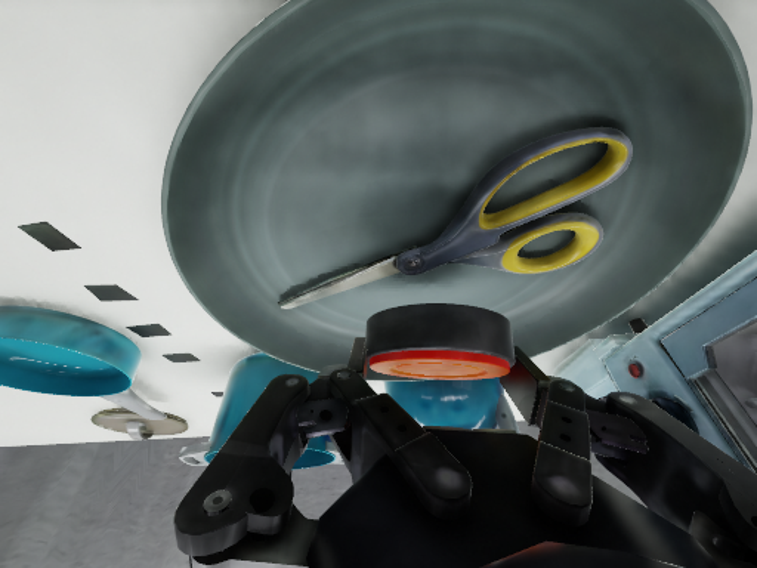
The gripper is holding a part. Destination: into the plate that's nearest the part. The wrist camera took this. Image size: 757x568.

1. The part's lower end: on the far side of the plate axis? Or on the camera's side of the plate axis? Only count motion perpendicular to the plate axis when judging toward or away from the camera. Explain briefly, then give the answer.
Leading end at (436, 326), plate at (434, 290)
Gap along the axis ≈ 15.4 mm
Pushed straight in, it lands at (431, 302)
Its miss has a component of 11.2 px away from the camera
Scale that way ≈ 1.07 px/mm
Offset = 11.2 / 1.07 = 10.5 mm
So: Far side
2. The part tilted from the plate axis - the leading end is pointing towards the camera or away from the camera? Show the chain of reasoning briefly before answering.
Leading end at (436, 326)
20 mm back along its center line: (436, 365)
If it were straight, that would be at (442, 361)
The difference has a component of 4.1 px away from the camera
At about 0.85 px/mm, that's 4.1 / 0.85 = 4.8 mm
Its back end leans asin(4.8 / 20) = 14° that way, so its leading end points towards the camera
So: Towards
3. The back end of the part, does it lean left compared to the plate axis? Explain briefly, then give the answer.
Leading end at (436, 326)
20 mm back along its center line: (436, 365)
If it were straight, that would be at (442, 361)
The difference has a component of 6.8 px left
At about 2.06 px/mm, that's 6.8 / 2.06 = 3.3 mm
Its back end leans asin(3.3 / 20) = 9° that way, so its leading end points right
So: Yes
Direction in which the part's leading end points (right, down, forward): [0.06, -0.92, 0.39]
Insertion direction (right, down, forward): [-0.04, -0.78, 0.63]
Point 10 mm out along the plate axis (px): (437, 305)
